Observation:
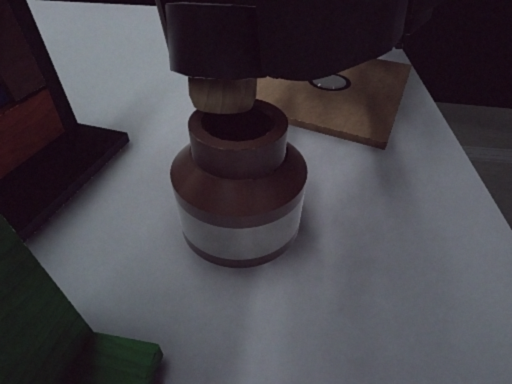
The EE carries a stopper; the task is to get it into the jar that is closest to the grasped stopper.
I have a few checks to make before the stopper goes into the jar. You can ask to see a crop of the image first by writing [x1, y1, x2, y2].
[130, 0, 370, 240]
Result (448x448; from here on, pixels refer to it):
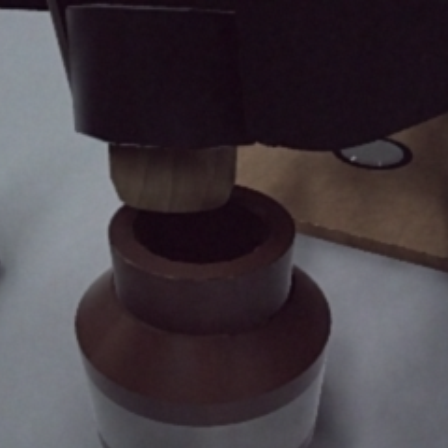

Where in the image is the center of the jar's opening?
[202, 224]

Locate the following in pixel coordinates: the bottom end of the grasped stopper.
[173, 199]

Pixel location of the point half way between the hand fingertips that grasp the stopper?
[145, 60]

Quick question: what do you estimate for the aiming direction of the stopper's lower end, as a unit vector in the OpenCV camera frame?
[-0.05, 0.88, 0.47]

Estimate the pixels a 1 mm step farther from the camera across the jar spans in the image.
2.9

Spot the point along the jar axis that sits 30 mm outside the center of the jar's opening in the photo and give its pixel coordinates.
[198, 44]

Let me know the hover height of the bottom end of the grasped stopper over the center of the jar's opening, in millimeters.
4.1

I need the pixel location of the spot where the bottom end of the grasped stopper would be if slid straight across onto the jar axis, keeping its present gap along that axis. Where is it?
[201, 204]

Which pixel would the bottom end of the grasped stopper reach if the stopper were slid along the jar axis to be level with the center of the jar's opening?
[174, 219]

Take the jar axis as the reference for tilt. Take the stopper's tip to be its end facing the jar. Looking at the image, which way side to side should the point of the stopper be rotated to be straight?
Right

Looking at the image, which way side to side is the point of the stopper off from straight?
Left

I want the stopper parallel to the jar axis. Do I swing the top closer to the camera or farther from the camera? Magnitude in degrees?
15° closer

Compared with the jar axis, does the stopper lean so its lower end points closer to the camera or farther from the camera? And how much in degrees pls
15° closer

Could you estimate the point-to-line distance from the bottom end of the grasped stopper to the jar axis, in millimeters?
5.3
